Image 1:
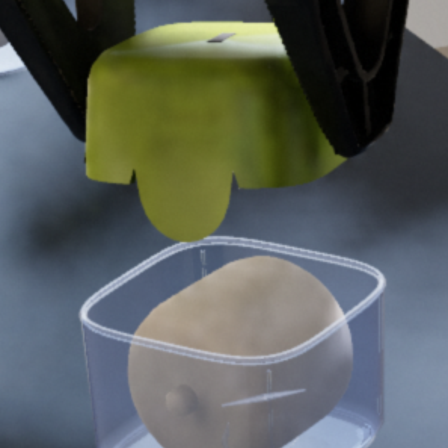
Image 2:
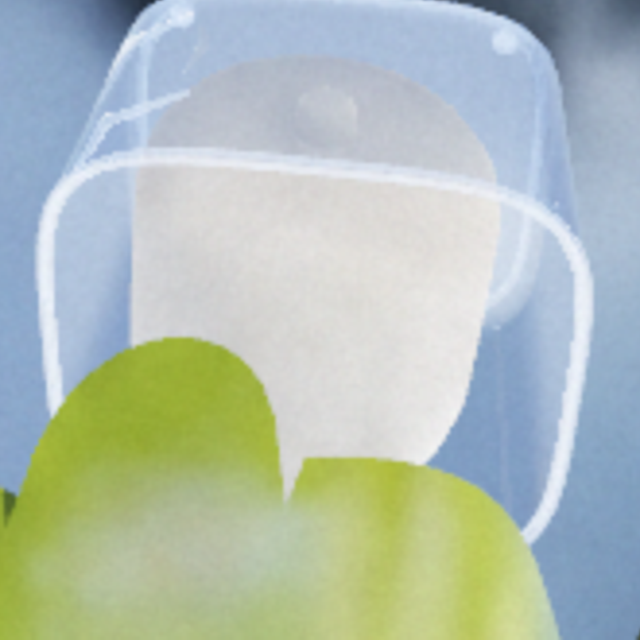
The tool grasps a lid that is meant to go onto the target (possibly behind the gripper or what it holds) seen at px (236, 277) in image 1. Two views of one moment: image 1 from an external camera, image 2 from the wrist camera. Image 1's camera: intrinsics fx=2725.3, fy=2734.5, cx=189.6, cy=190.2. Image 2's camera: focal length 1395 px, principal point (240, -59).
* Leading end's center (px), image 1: (227, 211)
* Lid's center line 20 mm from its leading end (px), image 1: (223, 99)
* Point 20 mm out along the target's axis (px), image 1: (230, 172)
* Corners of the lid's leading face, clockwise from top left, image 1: (161, 241), (242, 183), (288, 185), (210, 243)
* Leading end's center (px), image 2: (260, 524)
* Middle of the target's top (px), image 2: (288, 407)
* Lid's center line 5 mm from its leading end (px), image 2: (256, 589)
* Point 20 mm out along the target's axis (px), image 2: (256, 623)
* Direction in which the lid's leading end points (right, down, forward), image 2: [0.08, -0.61, 0.79]
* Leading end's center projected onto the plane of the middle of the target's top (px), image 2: (282, 386)
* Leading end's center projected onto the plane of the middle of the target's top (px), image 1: (231, 283)
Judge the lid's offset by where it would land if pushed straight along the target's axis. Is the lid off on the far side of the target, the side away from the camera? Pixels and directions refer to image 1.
No
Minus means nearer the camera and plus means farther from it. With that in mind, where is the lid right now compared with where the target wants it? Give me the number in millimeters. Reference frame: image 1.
-2.3 mm
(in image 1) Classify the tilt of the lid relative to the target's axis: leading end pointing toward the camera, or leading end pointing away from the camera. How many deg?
9° toward
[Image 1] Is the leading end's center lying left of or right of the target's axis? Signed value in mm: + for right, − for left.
-0.9
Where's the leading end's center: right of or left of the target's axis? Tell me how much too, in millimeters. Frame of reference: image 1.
0.9 mm left
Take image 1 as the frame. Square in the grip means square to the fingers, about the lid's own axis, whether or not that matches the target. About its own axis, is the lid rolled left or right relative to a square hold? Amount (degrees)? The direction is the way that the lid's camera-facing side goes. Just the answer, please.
15° right
